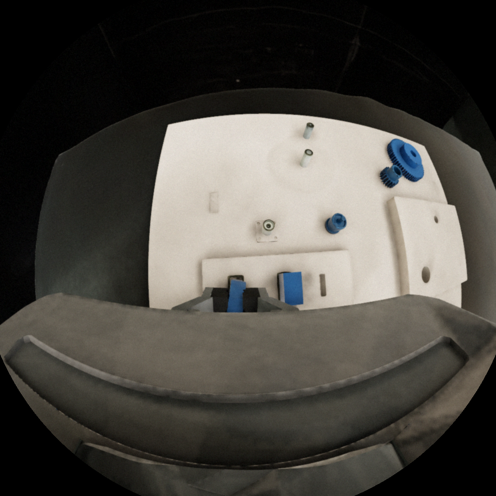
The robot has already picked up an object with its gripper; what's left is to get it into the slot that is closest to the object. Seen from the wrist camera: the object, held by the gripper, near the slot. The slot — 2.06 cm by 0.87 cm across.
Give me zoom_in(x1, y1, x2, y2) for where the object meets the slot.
zoom_in(190, 230, 290, 330)
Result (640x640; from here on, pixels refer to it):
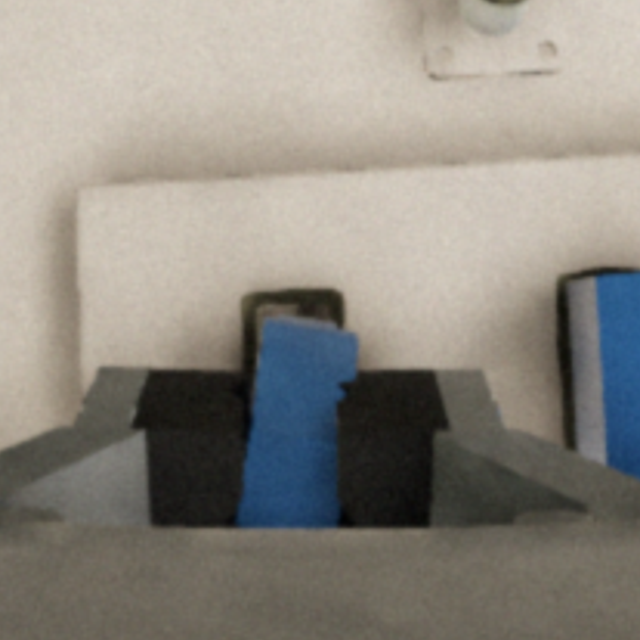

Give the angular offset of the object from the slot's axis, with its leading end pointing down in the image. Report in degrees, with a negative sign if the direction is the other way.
-14

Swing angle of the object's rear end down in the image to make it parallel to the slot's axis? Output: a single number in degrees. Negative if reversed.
-14

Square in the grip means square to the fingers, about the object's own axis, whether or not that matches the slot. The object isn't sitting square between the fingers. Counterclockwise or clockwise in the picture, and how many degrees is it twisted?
Clockwise, 9°

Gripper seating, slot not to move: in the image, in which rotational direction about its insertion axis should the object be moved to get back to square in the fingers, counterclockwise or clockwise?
Counterclockwise

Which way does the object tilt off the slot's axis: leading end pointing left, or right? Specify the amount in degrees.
Left, 4 deg

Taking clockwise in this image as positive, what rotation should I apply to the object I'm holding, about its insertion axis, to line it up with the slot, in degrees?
-13°

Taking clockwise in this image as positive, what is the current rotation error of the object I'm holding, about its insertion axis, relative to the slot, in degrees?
+13°
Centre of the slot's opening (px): [296, 395]
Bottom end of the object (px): [293, 398]
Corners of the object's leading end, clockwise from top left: [277, 312], [337, 321], [309, 481], [251, 472]
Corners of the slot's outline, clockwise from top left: [253, 306], [330, 302], [340, 484], [263, 487]
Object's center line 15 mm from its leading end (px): [293, 444]
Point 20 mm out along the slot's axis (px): [282, 406]
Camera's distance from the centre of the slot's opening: 13.4 cm
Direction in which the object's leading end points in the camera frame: [-0.06, -0.07, 1.00]
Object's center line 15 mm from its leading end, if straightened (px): [282, 407]
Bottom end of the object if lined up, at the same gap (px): [295, 397]
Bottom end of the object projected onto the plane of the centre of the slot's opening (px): [295, 397]
